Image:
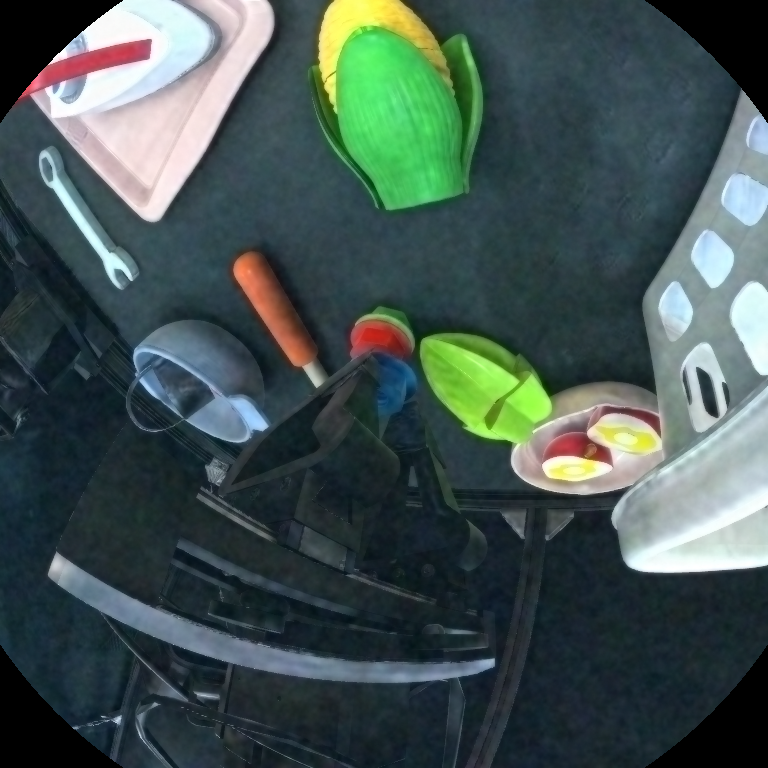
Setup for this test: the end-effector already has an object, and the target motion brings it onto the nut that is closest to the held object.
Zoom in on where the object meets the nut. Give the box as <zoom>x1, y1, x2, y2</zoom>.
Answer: <zoom>320, 290, 470, 440</zoom>
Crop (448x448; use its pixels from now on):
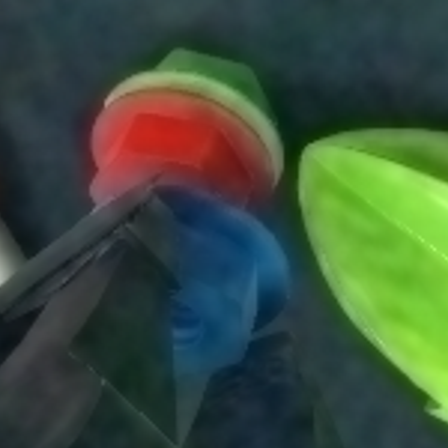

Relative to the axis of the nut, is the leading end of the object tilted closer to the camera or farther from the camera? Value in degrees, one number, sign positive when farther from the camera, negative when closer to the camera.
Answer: 4

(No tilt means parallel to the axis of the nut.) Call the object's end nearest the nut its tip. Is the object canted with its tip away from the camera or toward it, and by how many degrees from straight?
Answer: Tip away from the camera, 4°

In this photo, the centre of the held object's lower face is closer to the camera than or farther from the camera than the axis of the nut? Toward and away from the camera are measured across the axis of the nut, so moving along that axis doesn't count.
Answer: Closer

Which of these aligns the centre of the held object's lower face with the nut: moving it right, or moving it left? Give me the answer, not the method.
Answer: Left

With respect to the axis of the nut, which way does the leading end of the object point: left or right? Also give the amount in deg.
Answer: Left, 1 degree

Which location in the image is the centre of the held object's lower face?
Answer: [185, 261]

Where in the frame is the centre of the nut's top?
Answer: [162, 209]

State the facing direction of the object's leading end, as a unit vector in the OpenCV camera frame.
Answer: [0.25, -0.73, 0.64]

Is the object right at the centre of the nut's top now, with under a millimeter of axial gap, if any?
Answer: No

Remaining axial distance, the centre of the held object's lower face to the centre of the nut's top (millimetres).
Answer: 13.0 mm

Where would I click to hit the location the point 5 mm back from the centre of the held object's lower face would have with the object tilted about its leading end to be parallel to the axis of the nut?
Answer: [177, 285]

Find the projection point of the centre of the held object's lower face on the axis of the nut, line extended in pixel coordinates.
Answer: [139, 266]

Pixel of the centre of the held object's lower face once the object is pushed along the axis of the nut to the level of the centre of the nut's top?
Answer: [207, 203]
